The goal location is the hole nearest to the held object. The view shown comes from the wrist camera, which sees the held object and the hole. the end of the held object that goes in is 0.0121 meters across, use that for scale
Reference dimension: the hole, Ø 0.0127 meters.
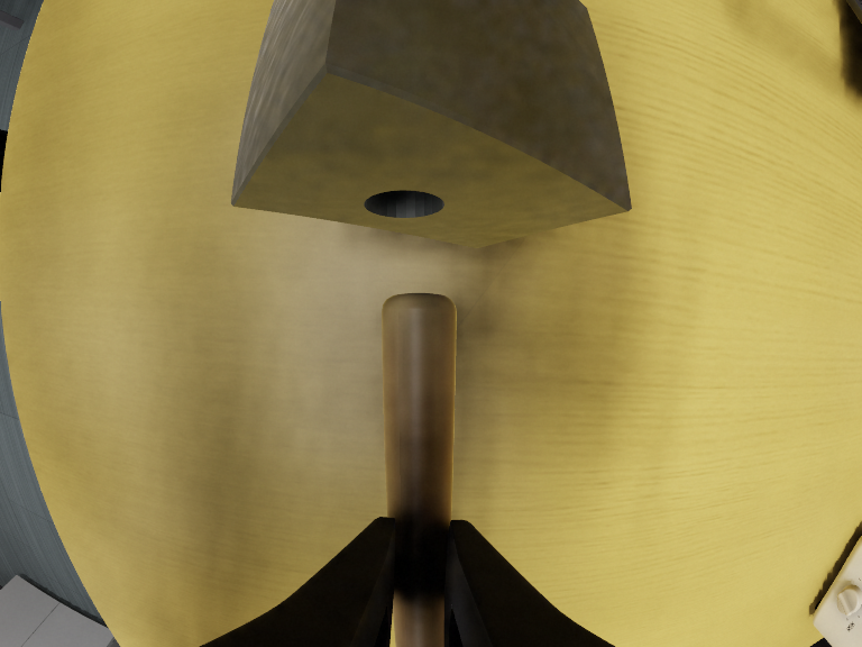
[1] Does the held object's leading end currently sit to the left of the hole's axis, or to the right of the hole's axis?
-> right
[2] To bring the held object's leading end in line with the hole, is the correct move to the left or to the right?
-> left
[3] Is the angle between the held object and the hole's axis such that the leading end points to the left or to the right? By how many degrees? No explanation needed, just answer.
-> 1° right
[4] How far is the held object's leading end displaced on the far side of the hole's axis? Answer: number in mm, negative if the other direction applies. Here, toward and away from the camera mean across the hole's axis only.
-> 4
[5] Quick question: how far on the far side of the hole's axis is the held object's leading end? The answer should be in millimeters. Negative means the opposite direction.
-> 4
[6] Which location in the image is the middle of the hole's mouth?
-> [404, 205]
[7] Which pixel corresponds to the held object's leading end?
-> [419, 295]
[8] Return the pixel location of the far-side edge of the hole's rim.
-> [404, 217]
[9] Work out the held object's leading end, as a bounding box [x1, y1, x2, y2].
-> [383, 290, 455, 300]
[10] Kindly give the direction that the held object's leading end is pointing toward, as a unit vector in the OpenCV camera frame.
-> [0.00, -1.00, 0.06]
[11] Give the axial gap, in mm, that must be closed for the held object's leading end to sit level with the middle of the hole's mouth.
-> 14 mm
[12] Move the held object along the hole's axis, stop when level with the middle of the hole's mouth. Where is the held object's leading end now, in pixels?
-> [418, 213]
